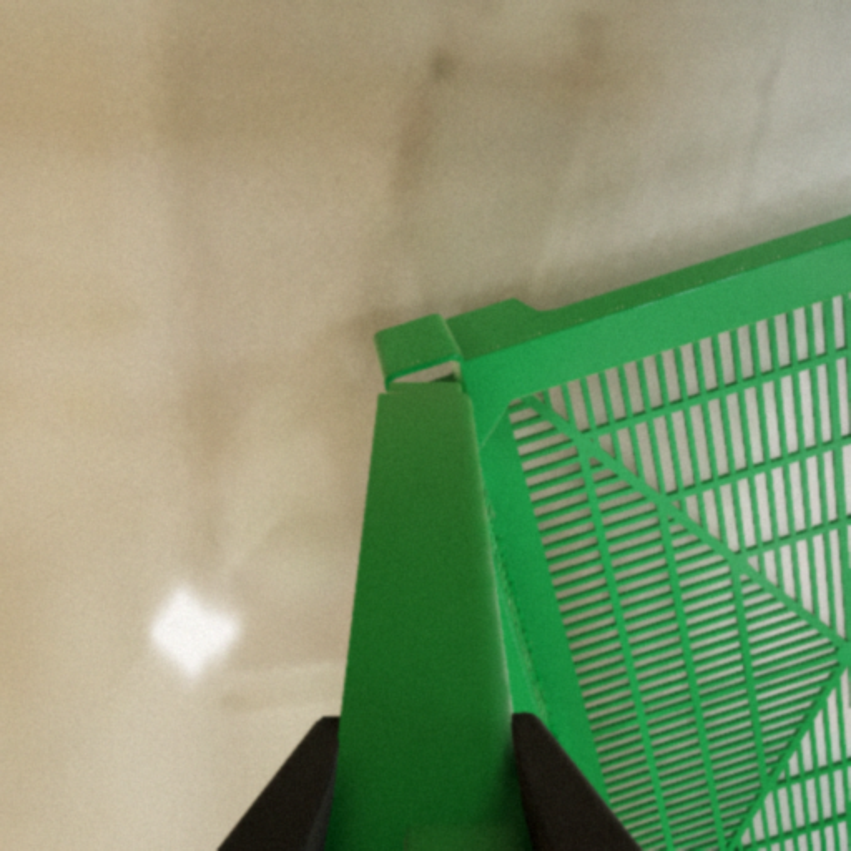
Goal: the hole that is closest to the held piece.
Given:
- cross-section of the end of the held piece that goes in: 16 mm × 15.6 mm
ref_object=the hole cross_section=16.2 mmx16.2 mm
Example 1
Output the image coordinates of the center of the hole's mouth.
[433, 400]

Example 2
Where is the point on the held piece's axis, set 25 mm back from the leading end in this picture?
[426, 463]

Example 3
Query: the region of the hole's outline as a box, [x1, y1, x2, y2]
[389, 358, 475, 440]

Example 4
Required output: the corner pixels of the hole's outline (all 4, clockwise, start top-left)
[389, 380], [458, 358], [475, 419], [408, 440]

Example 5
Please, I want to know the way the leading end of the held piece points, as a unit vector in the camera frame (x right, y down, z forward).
[0.00, -0.38, 0.92]

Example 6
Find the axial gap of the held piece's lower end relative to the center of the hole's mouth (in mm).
11.7

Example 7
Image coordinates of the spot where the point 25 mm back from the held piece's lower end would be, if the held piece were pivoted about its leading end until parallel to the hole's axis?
[446, 473]

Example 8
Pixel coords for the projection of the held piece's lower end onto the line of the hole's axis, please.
[441, 423]

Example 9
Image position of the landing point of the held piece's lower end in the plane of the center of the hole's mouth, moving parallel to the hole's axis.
[417, 392]

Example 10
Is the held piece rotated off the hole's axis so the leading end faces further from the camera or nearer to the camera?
further

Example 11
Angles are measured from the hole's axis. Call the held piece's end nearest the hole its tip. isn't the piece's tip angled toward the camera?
no

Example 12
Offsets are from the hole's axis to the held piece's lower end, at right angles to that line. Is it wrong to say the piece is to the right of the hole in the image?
Yes

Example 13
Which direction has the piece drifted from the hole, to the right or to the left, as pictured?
It has drifted to the left.

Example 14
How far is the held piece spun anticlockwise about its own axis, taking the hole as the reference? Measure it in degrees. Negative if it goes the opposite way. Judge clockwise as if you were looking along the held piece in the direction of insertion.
-15

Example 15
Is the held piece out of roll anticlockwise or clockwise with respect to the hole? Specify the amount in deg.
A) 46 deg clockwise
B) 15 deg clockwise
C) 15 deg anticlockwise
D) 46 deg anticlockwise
B

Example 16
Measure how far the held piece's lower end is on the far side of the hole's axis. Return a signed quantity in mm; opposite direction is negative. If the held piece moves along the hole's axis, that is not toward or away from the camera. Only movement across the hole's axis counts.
-3.2

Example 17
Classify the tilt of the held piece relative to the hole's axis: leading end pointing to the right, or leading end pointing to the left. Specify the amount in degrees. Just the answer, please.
7 deg right

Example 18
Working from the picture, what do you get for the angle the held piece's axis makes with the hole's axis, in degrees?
10
